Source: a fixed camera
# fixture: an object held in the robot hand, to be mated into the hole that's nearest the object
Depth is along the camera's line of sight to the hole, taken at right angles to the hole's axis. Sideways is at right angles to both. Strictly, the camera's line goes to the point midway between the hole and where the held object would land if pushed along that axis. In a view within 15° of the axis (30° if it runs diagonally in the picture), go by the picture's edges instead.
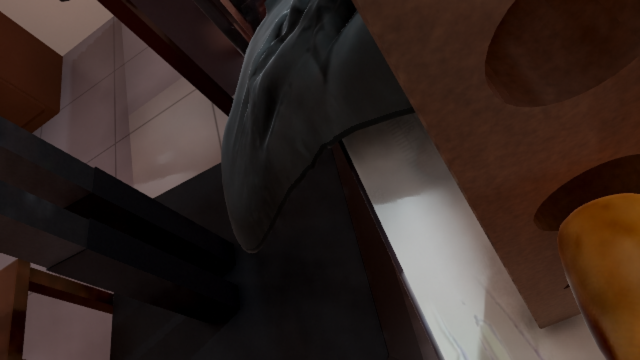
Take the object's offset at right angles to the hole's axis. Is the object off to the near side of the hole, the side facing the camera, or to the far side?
near
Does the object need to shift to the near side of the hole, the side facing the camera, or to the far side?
far
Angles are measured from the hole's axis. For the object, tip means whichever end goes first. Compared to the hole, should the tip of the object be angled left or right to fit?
Left.
